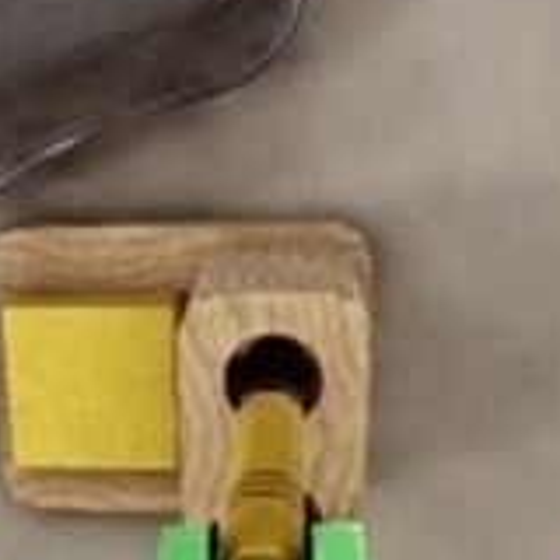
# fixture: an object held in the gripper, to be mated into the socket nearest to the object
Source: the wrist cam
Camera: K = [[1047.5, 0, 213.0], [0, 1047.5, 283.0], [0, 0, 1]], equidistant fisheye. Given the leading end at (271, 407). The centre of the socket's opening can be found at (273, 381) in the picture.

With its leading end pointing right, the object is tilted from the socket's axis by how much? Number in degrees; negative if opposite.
0

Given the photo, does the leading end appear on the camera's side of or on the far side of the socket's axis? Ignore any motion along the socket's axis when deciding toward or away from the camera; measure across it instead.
Camera's side

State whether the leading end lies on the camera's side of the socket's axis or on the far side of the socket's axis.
Camera's side
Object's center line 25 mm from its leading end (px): (269, 453)
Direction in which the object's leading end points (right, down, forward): [0.07, -0.24, 0.97]
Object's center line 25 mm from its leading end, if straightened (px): (268, 452)
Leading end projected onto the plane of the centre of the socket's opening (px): (274, 367)
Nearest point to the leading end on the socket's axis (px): (270, 423)
